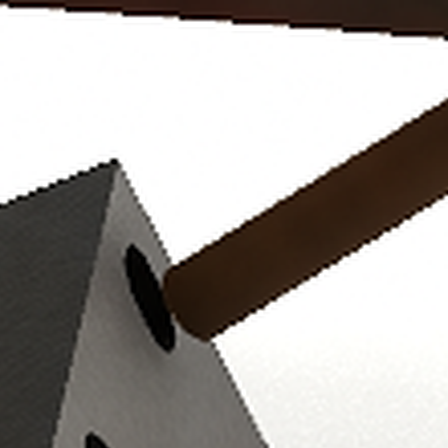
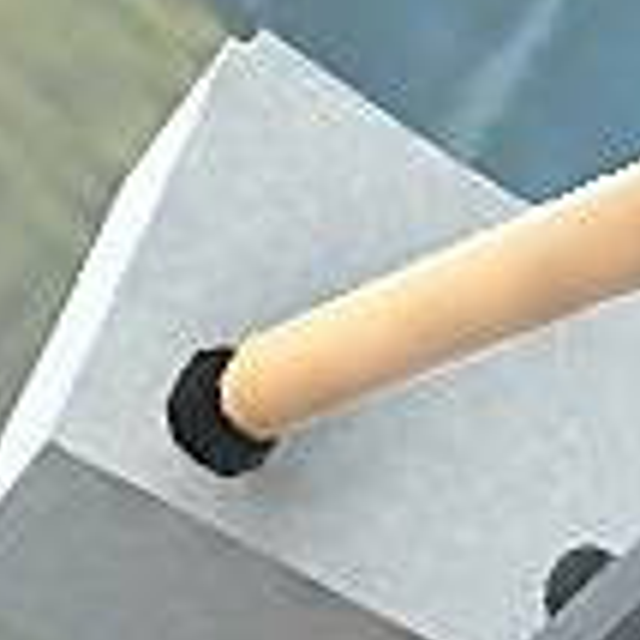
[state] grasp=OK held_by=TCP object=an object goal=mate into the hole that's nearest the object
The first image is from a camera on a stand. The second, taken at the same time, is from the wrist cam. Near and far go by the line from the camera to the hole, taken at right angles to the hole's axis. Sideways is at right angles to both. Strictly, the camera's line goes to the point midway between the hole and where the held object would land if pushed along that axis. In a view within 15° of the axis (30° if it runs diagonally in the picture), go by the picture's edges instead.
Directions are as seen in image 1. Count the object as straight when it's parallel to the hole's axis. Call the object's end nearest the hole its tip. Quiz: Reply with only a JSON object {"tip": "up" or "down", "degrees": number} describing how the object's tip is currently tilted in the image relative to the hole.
{"tip": "down", "degrees": 9}
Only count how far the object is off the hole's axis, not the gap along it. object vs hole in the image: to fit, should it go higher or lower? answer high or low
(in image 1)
high
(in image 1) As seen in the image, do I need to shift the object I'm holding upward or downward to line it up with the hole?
upward
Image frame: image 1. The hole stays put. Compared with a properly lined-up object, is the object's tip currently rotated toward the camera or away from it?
The tip is rotated 12° away from the camera.
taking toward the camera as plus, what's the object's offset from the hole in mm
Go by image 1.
+0.8 mm
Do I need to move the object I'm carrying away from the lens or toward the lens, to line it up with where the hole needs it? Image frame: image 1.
I need to move it away from the lens.
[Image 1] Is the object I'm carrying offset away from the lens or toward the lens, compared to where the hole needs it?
It's offset toward the lens.
